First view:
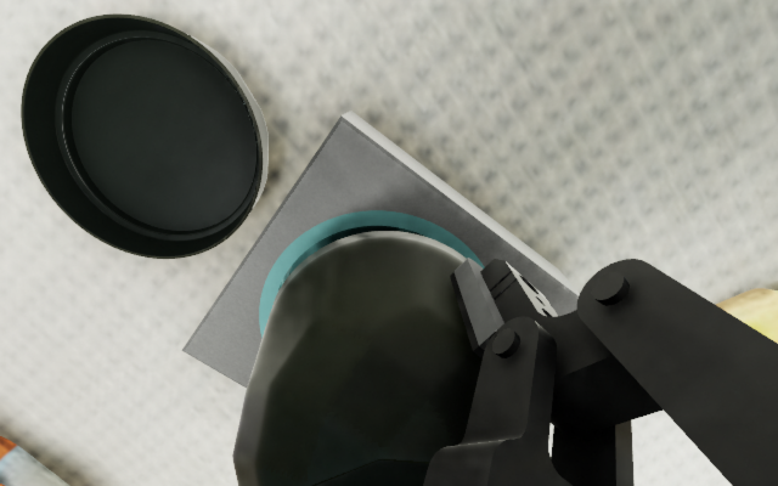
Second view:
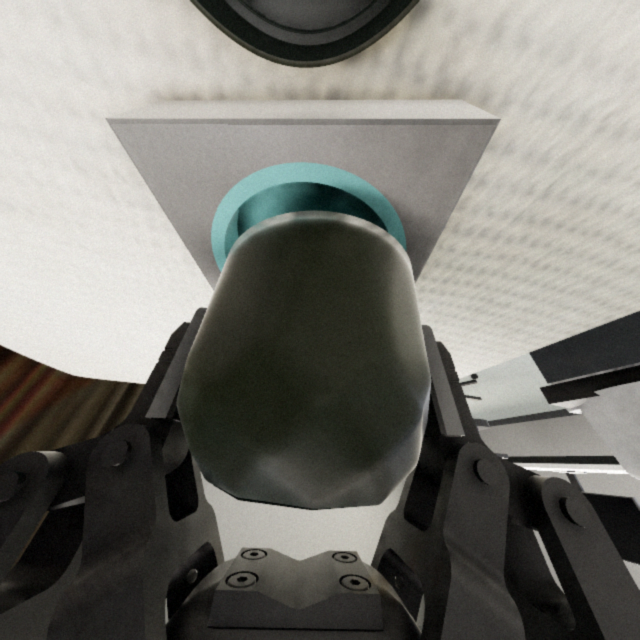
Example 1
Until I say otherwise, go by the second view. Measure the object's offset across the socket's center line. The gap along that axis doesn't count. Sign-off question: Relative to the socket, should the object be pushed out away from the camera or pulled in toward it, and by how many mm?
Out away from the camera, 1.2 mm
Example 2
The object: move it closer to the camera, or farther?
Farther
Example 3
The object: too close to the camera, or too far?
Too close
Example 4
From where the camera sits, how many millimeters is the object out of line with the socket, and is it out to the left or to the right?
5.3 mm, to the right
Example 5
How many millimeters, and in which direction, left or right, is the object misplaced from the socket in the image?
5.3 mm, right
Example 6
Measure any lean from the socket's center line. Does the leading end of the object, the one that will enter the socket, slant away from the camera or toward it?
toward
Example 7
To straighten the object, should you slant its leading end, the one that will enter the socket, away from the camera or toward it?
away
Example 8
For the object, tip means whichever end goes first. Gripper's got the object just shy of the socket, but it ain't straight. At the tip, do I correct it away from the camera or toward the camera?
Away
